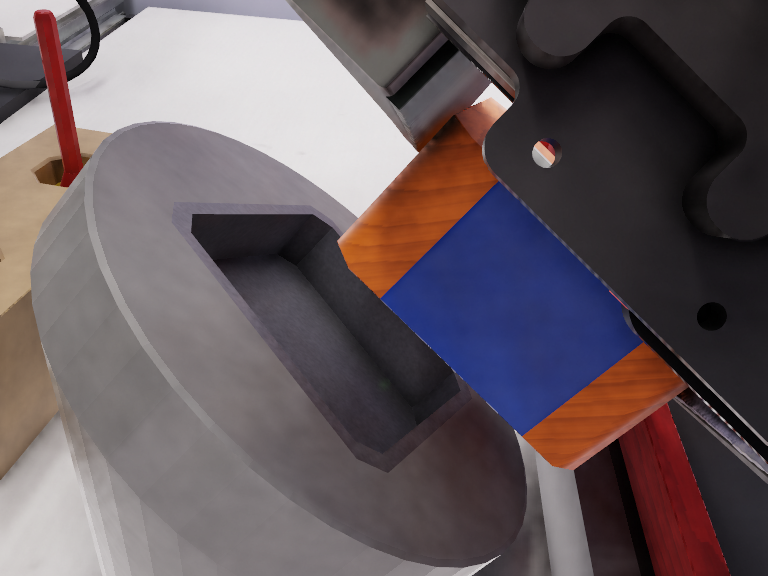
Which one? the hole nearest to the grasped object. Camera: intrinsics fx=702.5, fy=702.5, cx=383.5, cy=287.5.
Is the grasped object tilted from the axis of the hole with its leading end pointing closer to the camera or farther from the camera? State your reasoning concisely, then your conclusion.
Leading end at [474, 310]
20 mm back along its center line: [540, 250]
If it were straight, that would be at [541, 250]
The difference has a component of 0.9 px closer to the camera
At about 0.83 px/mm, that's 0.9 / 0.83 = 1.1 mm
Its tail end leans asin(1.1 / 20) = 3° that way, so its leading end points farther from the camera
Answer: Farther
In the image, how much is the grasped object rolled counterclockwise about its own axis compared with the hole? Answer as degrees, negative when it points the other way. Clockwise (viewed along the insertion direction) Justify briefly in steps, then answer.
Across its leading end, its midline runs from [373, 212] to [572, 407]
Matched to the hole, that would run from [385, 208] to [569, 420]
So it's rolled about 14° counterclockwise
Answer: +14
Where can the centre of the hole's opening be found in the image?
[341, 312]
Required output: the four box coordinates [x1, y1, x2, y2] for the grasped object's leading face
[327, 188, 573, 486]
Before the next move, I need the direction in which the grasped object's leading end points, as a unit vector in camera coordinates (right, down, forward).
[-0.65, 0.65, 0.40]
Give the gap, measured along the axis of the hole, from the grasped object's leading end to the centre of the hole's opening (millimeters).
24.3 mm
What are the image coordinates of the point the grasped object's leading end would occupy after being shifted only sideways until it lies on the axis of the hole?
[412, 242]
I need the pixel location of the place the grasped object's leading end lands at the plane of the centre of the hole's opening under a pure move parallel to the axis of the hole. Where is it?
[399, 377]
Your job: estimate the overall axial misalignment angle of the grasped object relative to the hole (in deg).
3°
